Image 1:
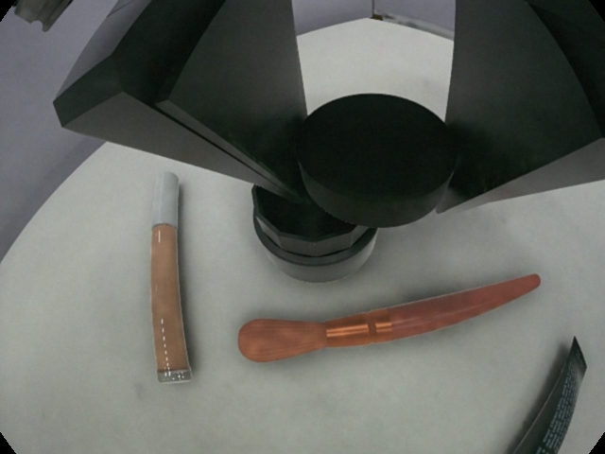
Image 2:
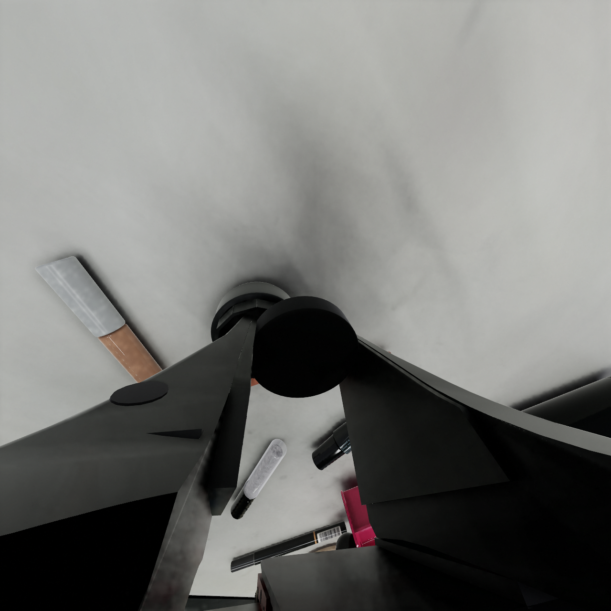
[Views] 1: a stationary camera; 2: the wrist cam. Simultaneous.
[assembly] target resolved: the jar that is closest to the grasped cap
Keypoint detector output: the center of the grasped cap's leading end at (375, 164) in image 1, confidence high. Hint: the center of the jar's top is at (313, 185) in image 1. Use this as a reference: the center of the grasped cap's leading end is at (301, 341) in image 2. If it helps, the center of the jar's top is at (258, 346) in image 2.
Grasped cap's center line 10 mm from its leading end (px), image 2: (304, 354)
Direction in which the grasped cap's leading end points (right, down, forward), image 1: [0.18, 0.50, 0.85]
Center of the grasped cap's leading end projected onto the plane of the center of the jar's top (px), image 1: (374, 173)

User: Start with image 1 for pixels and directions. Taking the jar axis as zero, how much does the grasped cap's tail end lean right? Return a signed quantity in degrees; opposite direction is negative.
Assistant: -3

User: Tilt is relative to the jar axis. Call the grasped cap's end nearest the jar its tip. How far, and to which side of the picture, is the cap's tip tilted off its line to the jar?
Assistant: 3° to the right
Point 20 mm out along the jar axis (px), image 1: (306, 136)
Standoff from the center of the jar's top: 4.3 mm

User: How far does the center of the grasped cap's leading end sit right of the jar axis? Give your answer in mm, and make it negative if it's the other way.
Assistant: 19.8

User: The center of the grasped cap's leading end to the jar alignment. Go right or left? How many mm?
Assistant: Left, 19.8 mm

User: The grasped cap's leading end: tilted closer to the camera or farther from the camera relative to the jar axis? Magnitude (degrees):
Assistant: Farther, 2 degrees

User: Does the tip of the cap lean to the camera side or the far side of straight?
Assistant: It leans to the far side, by 2°.

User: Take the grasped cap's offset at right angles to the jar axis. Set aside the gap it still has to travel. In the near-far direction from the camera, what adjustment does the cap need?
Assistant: Move it nearer the camera.

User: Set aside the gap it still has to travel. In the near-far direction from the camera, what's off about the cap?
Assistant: It's too far from the camera.
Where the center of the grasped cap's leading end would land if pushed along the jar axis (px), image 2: (300, 336)
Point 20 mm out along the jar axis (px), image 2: (258, 375)
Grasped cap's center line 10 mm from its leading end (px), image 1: (376, 140)

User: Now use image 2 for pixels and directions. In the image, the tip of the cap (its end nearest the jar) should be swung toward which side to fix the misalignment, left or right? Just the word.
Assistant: left

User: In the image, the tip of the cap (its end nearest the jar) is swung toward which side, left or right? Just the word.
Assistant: right
